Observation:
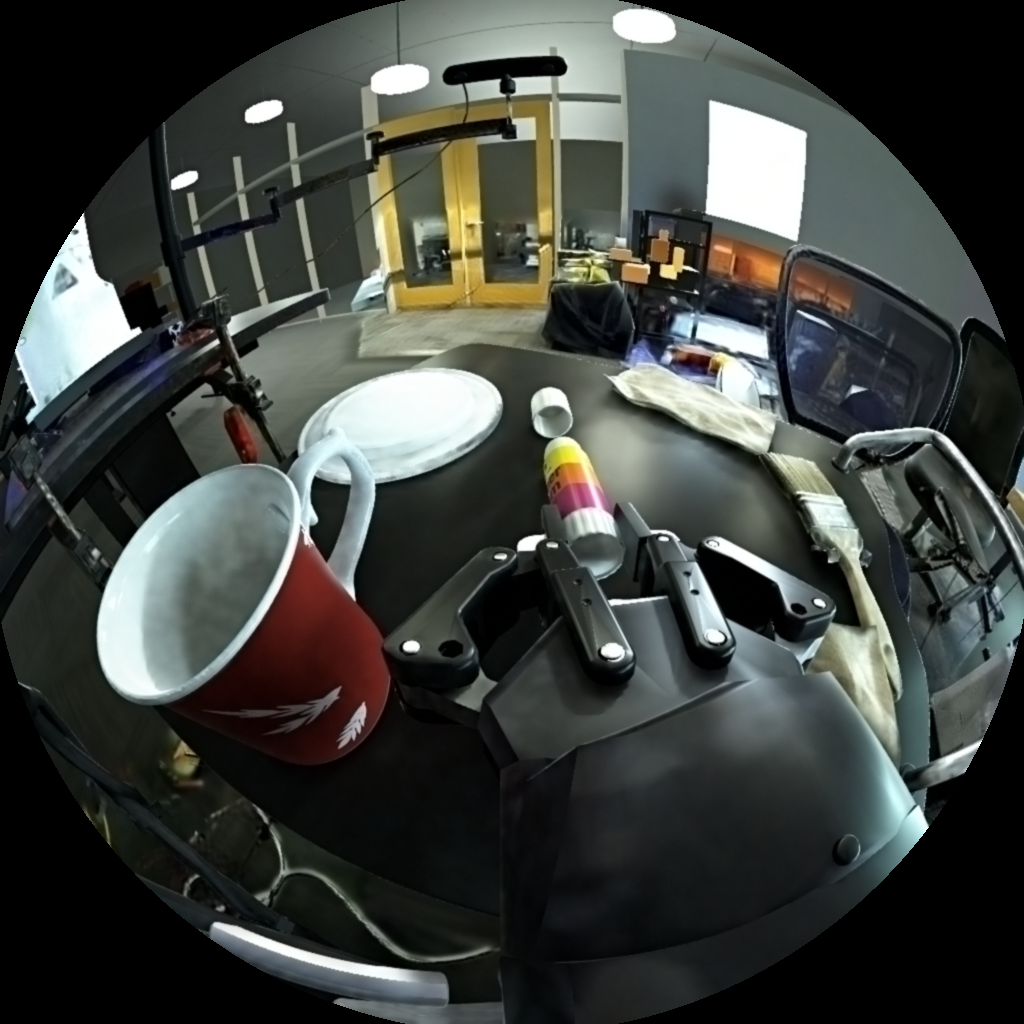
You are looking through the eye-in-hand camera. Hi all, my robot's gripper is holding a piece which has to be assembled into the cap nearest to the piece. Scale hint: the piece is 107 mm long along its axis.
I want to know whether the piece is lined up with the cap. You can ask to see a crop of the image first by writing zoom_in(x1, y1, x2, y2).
zoom_in(440, 370, 680, 610)
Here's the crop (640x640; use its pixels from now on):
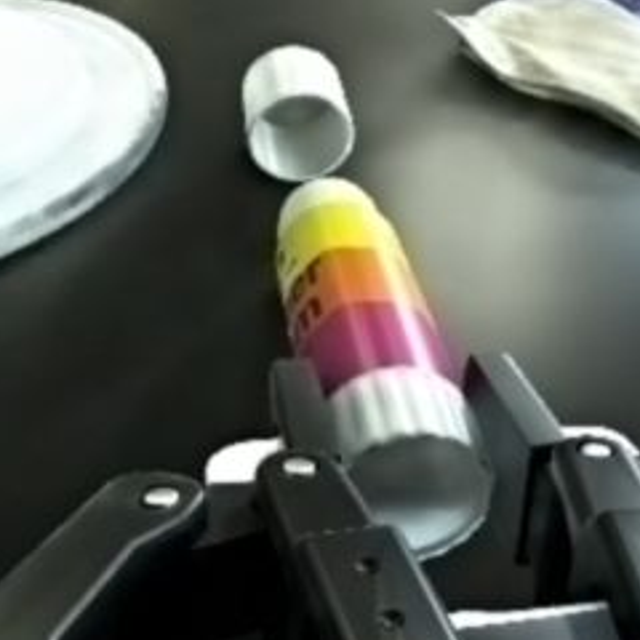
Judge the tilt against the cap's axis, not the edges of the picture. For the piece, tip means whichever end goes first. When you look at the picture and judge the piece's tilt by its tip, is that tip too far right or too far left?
The tip is too far left.
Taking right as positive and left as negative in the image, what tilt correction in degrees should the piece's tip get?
3°
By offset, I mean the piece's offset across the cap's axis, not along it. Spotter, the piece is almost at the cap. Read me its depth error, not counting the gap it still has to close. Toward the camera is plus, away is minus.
-3.3 mm
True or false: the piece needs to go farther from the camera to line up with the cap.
False
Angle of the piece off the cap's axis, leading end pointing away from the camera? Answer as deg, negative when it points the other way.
10
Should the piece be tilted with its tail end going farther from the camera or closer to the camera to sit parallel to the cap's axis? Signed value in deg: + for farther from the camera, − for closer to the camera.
10
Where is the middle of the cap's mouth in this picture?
(300, 137)
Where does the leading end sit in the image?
(325, 219)
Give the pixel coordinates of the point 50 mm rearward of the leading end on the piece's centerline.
(357, 321)
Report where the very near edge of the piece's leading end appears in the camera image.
(317, 178)
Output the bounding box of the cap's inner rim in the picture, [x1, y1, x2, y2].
[251, 94, 349, 177]
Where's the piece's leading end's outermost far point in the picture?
(333, 259)
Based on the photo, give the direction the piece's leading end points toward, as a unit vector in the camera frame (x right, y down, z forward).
[-0.02, -0.57, 0.82]
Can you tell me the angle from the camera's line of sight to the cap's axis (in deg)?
32 deg
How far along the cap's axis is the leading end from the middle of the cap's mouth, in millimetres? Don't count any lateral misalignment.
36.3 mm
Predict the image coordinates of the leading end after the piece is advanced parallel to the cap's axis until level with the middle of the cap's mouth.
(310, 145)
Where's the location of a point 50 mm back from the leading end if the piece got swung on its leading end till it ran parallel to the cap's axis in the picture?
(351, 355)
